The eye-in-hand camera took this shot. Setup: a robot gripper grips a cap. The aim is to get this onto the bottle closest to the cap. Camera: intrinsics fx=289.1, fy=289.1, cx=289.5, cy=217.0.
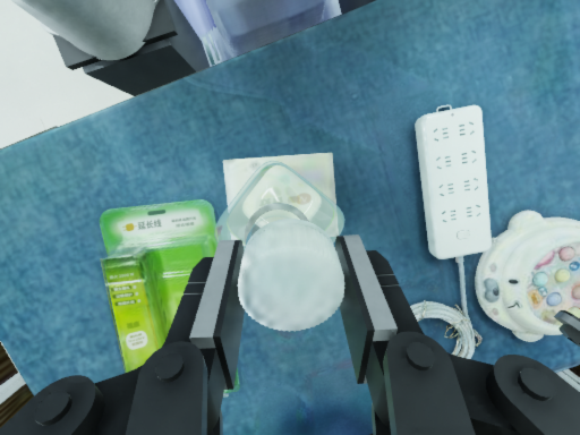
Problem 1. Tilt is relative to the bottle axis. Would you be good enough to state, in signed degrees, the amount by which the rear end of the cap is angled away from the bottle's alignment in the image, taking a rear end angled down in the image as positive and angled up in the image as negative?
+16°
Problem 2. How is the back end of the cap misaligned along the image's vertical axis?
Tilted down
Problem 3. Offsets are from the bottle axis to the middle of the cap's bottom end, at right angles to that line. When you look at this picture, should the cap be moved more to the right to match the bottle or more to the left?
left
